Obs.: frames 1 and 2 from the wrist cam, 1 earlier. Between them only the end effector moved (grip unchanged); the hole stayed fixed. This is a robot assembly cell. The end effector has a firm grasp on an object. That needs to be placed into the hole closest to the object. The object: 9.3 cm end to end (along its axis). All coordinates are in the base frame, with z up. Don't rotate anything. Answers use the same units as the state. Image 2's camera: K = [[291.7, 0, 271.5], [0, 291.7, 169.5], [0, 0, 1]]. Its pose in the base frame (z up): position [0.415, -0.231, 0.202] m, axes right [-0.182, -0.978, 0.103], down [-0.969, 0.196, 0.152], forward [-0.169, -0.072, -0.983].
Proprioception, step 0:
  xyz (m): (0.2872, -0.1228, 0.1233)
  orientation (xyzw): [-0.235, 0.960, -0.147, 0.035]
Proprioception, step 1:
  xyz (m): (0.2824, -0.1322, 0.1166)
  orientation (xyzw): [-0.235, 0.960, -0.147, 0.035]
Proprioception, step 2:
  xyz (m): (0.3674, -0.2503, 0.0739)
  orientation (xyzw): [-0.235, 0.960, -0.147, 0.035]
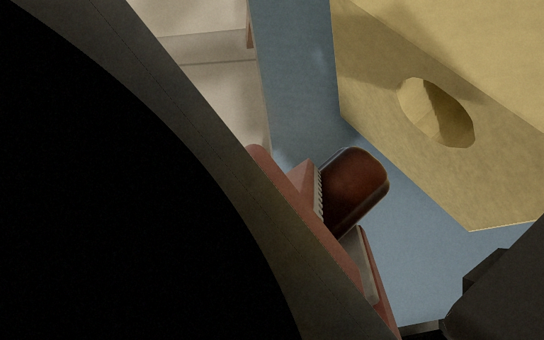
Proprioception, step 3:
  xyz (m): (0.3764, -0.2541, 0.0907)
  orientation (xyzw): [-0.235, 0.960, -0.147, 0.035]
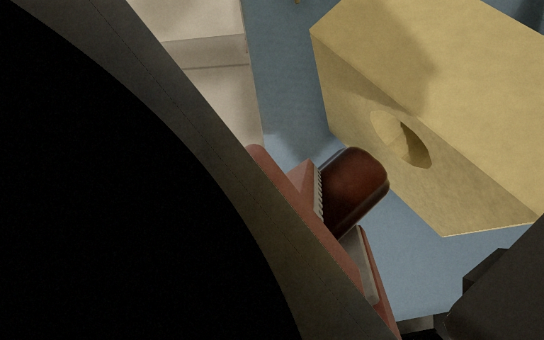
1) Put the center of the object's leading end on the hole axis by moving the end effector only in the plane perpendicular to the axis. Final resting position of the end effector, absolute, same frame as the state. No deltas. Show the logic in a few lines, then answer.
Now at (0.3764, -0.2541, 0.0907)
Move by (0.0007, 0.0004, 0.0020)
x: 0.3764 + 0.0007 = 0.3771
y: -0.2541 + 0.0004 = -0.2537
z: 0.0907 + 0.0020 = 0.0927
Answer: (0.3771, -0.2537, 0.0927)
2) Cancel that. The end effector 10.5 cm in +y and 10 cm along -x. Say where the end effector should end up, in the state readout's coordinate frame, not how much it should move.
(0.2764, -0.1491, 0.0907)
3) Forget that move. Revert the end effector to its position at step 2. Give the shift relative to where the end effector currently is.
(-0.0090, 0.0038, -0.0168)
